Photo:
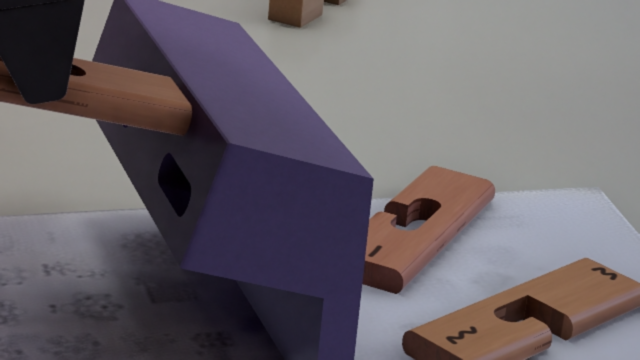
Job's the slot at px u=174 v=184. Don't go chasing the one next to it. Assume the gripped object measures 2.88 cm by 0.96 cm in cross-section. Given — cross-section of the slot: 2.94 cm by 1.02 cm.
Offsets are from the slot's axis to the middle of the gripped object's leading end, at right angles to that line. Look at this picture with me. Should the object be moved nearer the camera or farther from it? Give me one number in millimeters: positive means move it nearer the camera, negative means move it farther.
+9.5 mm
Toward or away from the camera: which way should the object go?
Toward the camera
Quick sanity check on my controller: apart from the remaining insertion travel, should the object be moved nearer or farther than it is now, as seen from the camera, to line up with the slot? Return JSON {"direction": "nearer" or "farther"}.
{"direction": "nearer"}
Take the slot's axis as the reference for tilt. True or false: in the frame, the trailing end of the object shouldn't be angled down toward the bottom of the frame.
True
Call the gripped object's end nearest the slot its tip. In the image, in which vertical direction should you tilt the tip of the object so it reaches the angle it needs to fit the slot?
Down
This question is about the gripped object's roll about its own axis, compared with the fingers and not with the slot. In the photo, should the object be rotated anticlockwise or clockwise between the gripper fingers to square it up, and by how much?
It should be rotated 2° clockwise between the fingers.
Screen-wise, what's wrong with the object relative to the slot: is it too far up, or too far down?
It's too far up on the screen.
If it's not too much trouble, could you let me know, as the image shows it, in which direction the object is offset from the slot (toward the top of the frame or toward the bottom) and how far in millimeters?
Toward the top of the frame, 22.1 mm
